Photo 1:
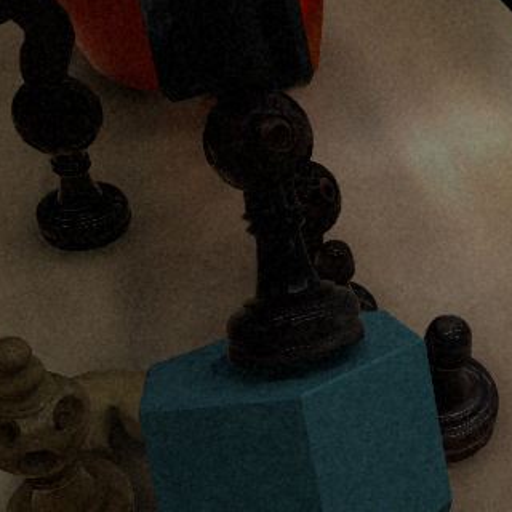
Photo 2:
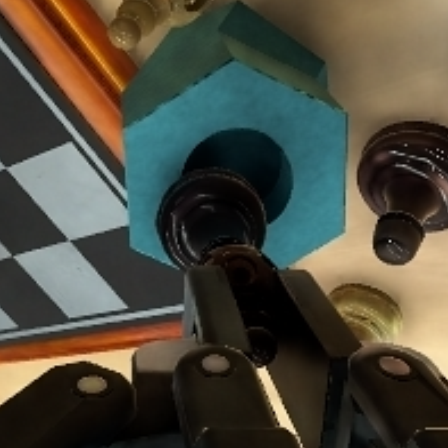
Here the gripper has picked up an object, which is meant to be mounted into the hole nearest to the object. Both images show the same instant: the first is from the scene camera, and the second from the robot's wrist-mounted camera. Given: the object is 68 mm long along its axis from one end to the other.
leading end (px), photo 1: (299, 347)
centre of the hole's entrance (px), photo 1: (280, 352)
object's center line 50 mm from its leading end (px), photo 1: (251, 106)
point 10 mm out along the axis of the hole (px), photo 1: (271, 308)
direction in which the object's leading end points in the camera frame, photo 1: [0.17, 0.98, 0.10]
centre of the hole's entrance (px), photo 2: (236, 183)
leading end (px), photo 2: (209, 218)
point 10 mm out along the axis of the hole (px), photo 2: (241, 198)
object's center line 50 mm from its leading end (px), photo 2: (240, 311)
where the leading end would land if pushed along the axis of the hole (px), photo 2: (207, 214)
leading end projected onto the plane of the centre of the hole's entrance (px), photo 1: (301, 360)
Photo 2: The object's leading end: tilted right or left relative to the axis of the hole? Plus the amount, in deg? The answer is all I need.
left, 2°
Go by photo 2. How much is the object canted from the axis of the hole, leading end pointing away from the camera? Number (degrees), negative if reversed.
1
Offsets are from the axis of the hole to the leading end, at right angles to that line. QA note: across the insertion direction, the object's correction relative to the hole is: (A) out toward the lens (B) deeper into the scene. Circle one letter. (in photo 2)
A
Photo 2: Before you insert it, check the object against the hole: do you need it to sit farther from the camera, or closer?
Closer
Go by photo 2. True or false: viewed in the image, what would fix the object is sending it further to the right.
True
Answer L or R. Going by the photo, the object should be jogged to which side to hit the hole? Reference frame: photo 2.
R
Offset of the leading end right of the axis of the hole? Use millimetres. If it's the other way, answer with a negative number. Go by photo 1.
4
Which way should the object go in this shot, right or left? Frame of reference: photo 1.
It should go left.
